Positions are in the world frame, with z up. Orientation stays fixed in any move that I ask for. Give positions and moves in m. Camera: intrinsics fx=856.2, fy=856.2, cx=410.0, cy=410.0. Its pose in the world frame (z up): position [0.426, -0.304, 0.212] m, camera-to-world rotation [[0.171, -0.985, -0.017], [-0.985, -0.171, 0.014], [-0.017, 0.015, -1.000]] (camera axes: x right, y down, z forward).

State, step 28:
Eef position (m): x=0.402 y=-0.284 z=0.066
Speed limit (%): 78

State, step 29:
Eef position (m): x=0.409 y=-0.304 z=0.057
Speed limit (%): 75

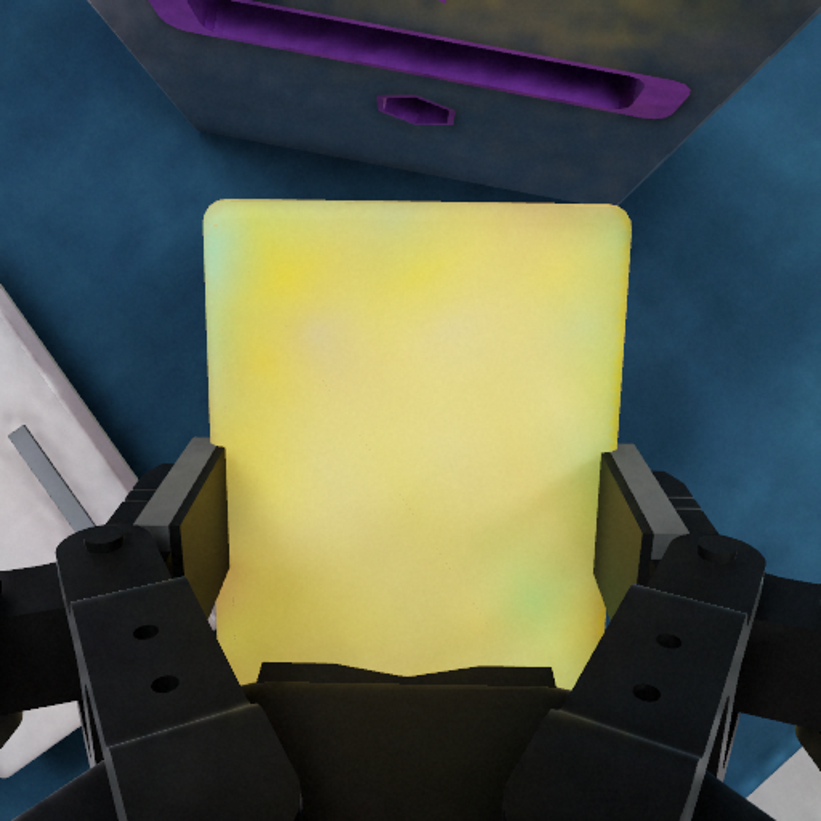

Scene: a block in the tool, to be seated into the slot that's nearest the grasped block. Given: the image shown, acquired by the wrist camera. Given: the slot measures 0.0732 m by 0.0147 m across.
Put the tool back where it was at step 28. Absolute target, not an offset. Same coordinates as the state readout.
x=0.402 y=-0.284 z=0.066

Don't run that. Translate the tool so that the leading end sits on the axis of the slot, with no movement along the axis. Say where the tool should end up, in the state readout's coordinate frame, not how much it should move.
x=0.409 y=-0.299 z=0.061
